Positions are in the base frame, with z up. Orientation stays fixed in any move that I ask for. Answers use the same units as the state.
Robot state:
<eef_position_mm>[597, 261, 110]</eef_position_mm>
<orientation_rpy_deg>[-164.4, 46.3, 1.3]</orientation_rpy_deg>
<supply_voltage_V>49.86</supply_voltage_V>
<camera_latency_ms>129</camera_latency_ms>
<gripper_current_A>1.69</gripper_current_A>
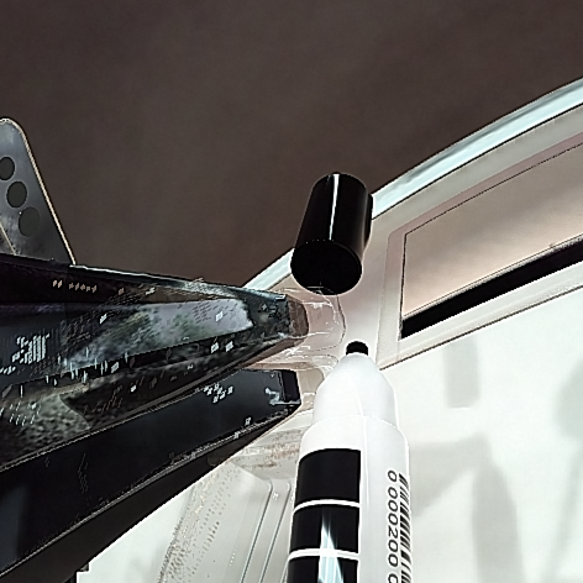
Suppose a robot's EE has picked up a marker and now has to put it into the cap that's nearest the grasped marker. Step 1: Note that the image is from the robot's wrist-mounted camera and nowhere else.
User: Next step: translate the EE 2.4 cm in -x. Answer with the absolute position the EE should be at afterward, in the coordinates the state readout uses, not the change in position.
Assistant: [573, 261, 110]
